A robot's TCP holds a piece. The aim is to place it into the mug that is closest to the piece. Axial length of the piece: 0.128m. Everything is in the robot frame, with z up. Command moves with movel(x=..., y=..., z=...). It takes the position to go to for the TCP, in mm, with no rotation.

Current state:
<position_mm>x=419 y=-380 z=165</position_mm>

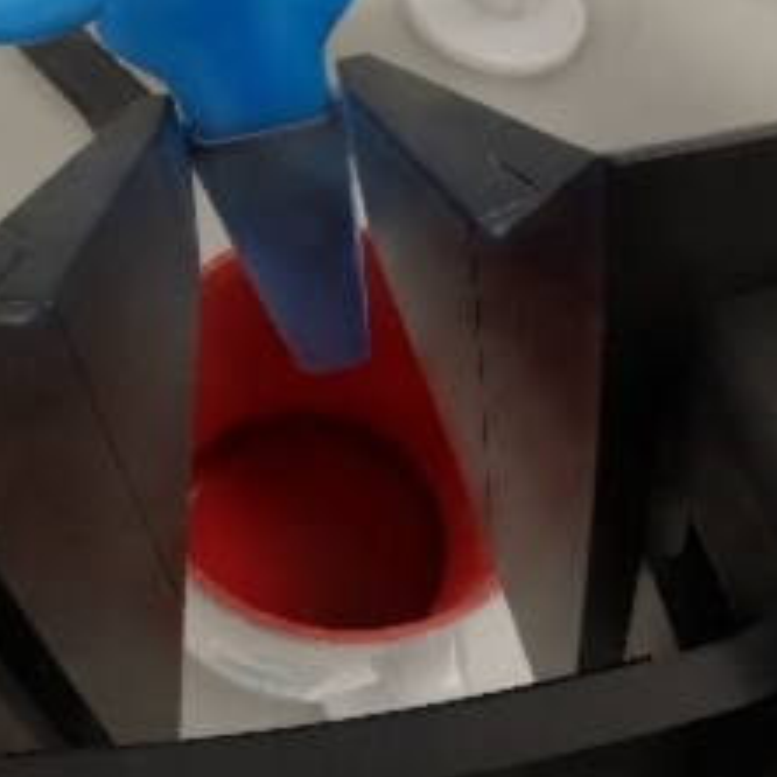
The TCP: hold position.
movel(x=419, y=-380, z=165)
